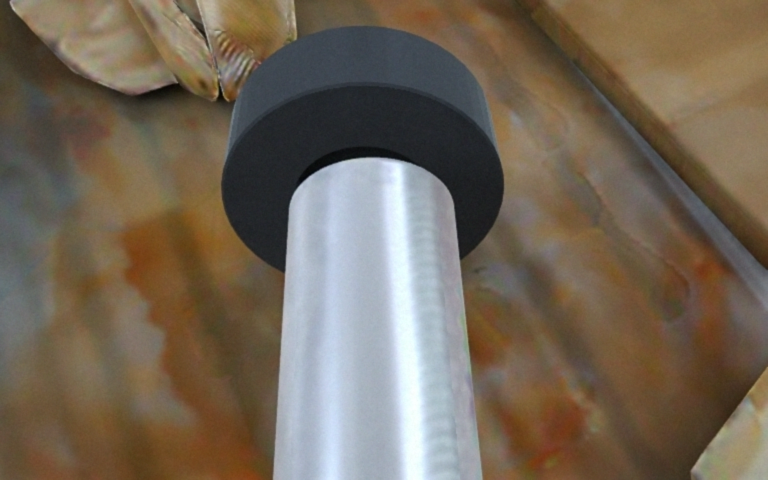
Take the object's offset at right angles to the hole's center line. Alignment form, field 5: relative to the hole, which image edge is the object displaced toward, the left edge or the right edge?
Right edge

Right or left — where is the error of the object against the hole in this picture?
Right

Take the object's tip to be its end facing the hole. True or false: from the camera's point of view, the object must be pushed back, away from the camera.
True

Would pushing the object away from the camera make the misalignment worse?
No

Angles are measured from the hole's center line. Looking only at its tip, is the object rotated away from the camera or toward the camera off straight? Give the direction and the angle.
Toward the camera, 8°
